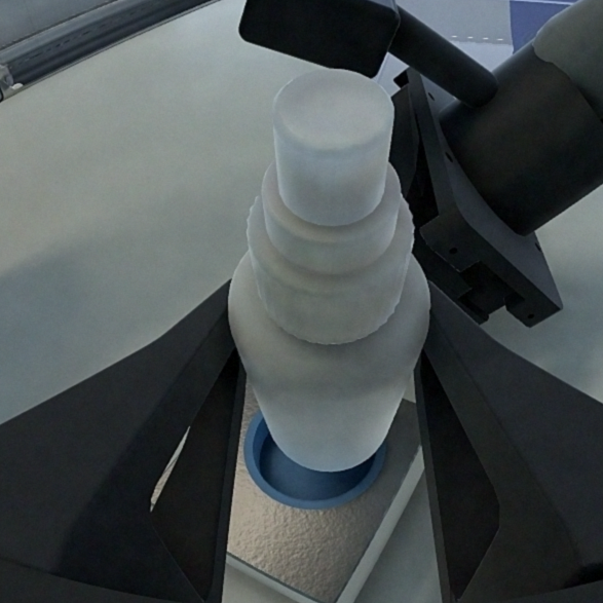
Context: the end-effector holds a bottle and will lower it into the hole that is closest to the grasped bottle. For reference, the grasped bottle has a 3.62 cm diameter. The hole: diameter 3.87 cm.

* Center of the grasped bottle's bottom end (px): (328, 415)
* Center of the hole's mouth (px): (314, 444)
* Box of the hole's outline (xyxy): [252, 393, 376, 500]
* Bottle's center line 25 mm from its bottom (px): (328, 390)
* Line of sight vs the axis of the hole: 25.8°

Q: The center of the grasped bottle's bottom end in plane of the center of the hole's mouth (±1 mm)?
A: No
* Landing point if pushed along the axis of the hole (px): (332, 433)
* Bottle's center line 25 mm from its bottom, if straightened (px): (320, 371)

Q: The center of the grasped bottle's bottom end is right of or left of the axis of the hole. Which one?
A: Right

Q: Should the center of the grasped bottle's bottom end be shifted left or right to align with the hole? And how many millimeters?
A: 6 mm left

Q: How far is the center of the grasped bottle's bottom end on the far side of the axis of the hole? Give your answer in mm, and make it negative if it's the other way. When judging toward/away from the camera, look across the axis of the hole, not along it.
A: 3

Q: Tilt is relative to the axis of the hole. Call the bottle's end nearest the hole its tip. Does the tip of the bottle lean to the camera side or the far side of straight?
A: It leans to the far side, by 13.6°.

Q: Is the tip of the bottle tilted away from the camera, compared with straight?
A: Yes

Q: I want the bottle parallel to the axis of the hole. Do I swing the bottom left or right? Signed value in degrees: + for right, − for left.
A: 2.2

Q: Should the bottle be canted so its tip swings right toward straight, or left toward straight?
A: Right
